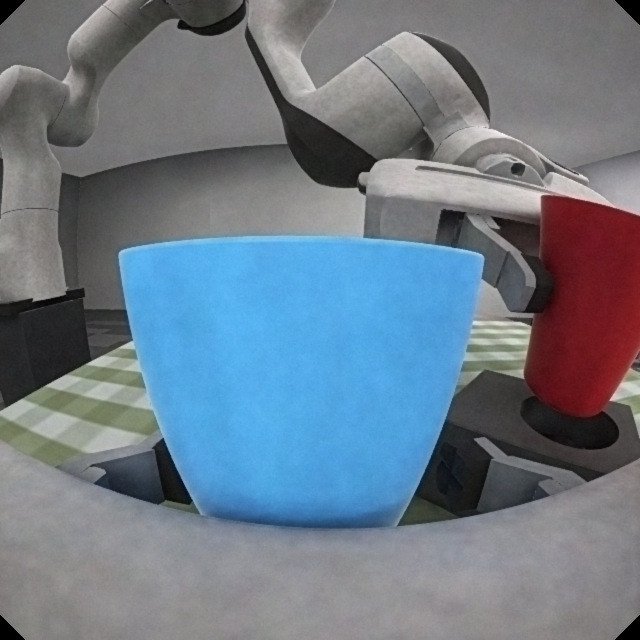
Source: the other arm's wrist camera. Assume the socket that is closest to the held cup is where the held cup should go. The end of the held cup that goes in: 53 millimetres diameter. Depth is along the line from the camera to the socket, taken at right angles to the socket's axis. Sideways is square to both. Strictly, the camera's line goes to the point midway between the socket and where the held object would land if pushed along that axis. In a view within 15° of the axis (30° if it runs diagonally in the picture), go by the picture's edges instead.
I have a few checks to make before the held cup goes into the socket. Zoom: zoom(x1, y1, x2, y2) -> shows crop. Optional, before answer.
zoom(310, 120, 640, 450)
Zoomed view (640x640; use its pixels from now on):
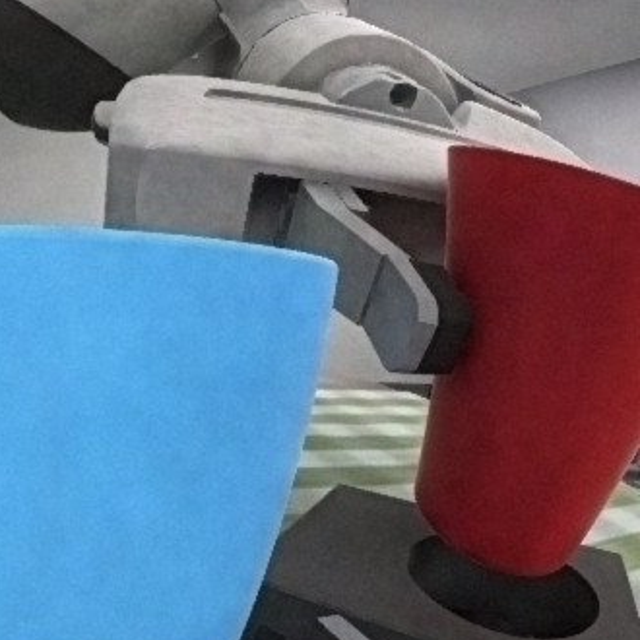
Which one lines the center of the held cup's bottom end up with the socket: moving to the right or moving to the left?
Right
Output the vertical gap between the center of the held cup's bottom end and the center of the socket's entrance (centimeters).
1.11 cm
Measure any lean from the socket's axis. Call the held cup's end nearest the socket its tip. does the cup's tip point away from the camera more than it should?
yes
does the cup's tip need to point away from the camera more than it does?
no
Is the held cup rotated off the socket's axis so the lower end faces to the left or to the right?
Left
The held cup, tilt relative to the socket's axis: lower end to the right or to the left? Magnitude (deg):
Left, 9°
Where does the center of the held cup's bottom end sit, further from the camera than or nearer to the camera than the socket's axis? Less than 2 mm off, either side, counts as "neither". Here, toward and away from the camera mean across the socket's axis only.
Further
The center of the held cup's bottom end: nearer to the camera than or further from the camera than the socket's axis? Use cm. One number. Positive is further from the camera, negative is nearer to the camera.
0.72
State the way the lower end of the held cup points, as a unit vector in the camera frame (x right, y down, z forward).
[-0.01, 0.91, 0.41]
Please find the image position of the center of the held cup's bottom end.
(492, 518)
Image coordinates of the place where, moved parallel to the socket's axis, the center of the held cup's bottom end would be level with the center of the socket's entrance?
(481, 559)
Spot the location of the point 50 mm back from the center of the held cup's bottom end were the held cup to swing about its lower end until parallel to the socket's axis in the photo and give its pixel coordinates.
(528, 313)
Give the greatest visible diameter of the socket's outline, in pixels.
201 px
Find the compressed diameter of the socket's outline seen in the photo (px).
92 px
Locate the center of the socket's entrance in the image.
(505, 578)
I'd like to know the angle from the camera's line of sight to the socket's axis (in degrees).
67°
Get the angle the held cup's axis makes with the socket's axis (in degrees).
13°
